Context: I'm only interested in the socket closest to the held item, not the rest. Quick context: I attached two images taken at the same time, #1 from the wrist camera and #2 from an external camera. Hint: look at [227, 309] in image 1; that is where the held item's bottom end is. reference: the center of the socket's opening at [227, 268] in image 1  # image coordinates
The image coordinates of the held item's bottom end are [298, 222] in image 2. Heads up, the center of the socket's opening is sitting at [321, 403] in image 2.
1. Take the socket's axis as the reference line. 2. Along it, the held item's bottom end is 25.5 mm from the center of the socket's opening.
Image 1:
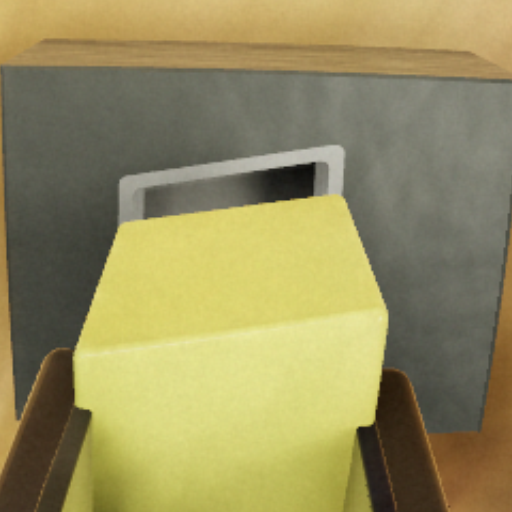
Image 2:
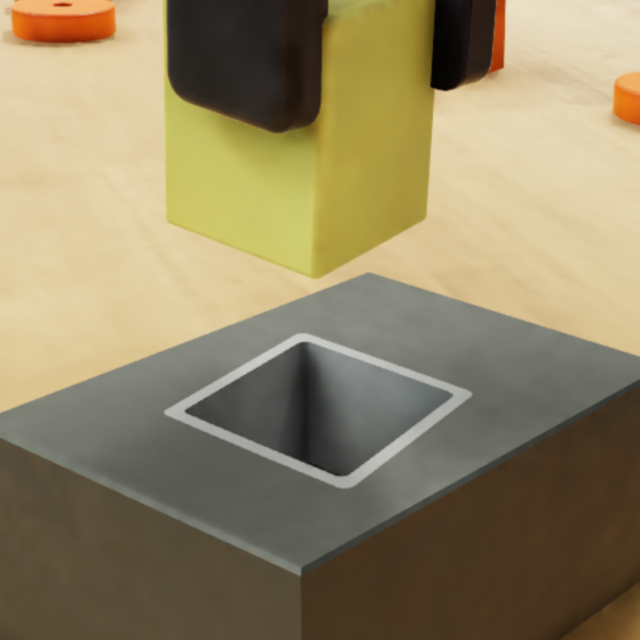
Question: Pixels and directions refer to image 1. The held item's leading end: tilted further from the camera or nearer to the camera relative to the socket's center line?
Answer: nearer
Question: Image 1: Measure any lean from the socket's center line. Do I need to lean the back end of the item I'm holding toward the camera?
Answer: Yes.
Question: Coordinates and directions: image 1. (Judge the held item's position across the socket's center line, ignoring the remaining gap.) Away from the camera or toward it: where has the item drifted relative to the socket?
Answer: Toward it
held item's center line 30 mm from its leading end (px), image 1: [225, 443]
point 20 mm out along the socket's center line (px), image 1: [227, 321]
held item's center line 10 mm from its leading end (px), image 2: [300, 152]
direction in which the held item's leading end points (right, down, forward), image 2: [-0.07, 0.93, 0.37]
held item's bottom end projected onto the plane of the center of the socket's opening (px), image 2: [300, 395]
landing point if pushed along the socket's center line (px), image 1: [228, 243]
